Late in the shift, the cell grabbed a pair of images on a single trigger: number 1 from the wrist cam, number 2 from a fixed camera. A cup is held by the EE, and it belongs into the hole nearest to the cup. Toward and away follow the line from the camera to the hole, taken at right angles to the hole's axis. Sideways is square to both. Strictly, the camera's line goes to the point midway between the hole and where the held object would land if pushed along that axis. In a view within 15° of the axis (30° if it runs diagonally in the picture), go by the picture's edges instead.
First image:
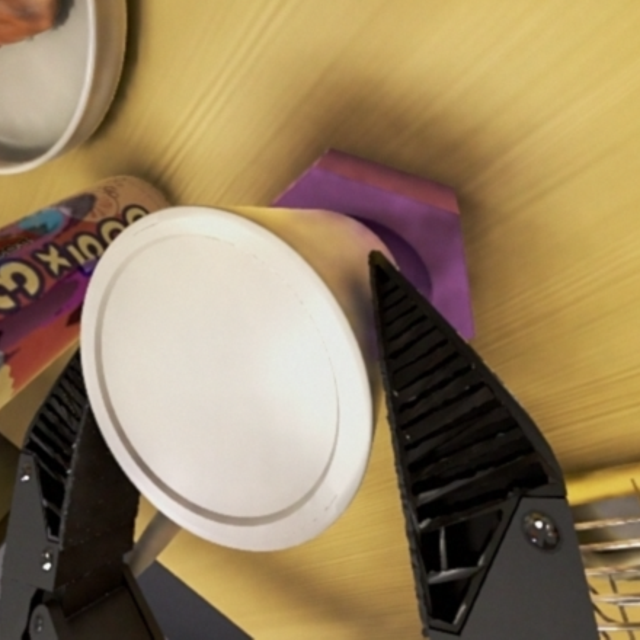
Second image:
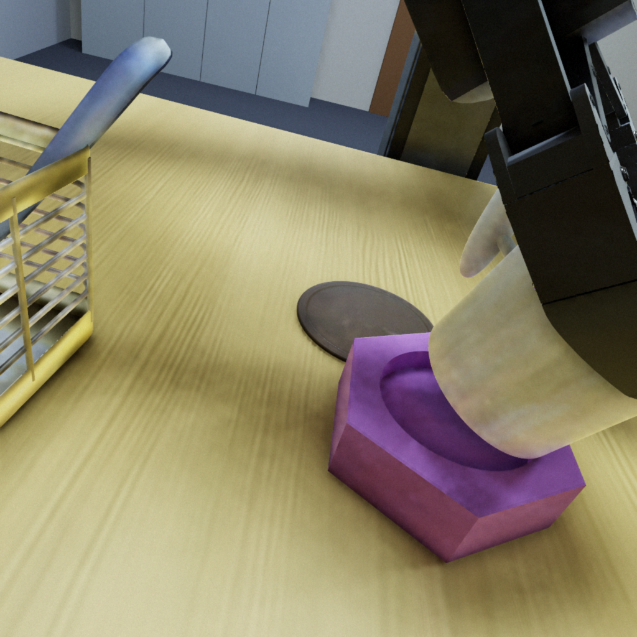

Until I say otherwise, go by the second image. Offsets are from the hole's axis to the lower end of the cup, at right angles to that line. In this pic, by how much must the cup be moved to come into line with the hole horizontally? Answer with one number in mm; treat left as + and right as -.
+8.1 mm
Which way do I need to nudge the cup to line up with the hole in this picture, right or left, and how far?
Left, 8.1 mm
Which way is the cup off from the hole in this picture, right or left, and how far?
Right, 8.1 mm
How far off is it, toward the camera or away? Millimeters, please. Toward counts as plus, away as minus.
-8.2 mm
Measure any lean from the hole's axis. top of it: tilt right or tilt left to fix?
left
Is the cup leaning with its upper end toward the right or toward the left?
Its upper end is leaning toward the right.
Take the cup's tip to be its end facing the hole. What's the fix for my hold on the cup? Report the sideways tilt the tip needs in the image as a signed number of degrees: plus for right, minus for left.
20°
